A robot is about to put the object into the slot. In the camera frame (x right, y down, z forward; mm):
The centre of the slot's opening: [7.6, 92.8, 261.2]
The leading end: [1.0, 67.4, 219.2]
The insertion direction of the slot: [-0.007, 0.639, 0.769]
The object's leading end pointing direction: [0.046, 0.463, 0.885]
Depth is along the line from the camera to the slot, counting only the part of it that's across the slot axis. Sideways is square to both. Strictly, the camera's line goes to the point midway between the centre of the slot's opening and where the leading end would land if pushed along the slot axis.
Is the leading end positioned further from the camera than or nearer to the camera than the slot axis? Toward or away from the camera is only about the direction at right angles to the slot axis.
nearer

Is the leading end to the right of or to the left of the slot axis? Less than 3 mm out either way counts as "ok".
left

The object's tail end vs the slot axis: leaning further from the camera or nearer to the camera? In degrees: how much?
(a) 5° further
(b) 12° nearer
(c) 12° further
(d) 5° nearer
b

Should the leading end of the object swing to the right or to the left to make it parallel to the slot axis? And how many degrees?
left, 2°
